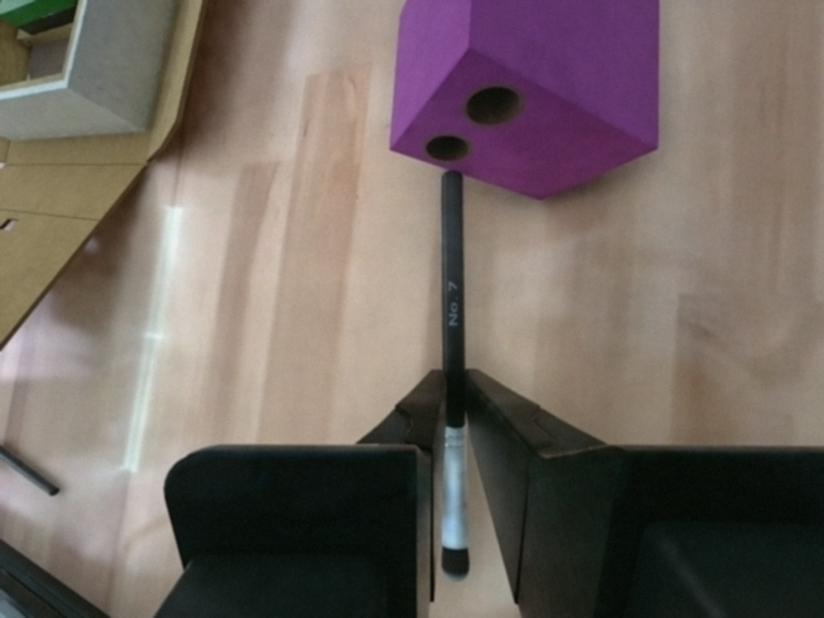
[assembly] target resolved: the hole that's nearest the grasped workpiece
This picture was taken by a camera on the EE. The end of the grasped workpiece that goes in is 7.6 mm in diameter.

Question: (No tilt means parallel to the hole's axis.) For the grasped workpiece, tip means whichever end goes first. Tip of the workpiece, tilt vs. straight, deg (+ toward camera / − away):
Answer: 9°
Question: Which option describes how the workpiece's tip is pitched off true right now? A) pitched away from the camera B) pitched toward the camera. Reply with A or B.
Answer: B
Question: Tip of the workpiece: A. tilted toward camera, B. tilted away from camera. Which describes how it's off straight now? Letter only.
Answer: A
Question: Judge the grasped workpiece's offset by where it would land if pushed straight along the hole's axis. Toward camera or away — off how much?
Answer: 3 mm away from the camera.
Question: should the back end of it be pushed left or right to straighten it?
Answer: left
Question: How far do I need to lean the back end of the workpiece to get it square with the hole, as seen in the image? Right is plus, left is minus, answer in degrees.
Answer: -4°
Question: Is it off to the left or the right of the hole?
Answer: right
